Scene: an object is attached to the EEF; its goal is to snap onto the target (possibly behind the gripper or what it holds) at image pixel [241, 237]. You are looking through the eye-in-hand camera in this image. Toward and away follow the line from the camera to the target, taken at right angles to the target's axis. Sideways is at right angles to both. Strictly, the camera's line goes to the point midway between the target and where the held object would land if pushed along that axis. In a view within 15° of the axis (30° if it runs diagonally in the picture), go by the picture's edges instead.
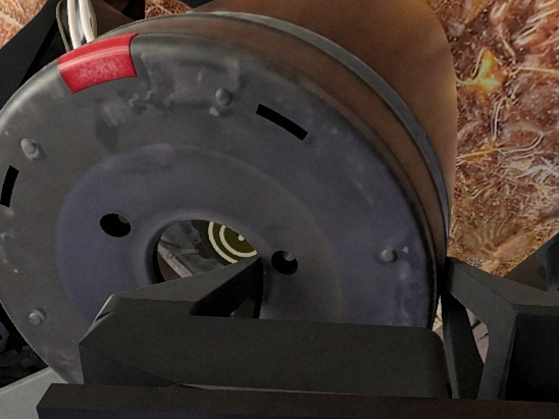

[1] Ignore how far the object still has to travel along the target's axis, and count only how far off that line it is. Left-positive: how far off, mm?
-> 2 mm
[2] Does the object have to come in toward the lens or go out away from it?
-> out
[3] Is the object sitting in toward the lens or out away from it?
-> in
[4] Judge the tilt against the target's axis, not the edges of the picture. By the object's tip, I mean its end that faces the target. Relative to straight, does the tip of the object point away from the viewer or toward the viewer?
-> away
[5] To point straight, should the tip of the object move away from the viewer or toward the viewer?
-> toward
